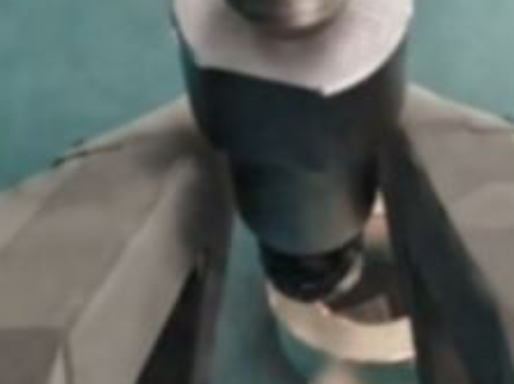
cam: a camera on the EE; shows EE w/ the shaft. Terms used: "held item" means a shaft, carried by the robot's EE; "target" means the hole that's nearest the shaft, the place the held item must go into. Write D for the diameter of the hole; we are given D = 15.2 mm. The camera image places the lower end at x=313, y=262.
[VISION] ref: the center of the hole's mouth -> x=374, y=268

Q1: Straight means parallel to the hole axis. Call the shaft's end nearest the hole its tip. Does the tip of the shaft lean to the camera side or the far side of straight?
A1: It leans to the far side, by 11°.

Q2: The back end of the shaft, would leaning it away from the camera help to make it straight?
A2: Yes

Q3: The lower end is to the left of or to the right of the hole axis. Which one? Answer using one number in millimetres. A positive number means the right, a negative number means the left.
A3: -6.9

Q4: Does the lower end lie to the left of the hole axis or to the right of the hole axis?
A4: left

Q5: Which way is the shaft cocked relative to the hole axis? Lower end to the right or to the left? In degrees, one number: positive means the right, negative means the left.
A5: -3

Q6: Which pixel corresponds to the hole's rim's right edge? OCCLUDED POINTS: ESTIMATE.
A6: x=440, y=258

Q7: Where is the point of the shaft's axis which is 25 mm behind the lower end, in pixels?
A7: x=305, y=162

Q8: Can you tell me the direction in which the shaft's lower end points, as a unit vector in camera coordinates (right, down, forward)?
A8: [0.00, 0.42, 0.91]

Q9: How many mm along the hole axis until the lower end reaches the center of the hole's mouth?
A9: 3.3 mm

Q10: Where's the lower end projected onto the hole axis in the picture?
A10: x=372, y=252

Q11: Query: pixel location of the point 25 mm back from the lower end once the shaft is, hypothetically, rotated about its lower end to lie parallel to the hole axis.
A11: x=288, y=125

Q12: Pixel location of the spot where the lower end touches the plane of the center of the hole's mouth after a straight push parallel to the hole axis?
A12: x=316, y=278
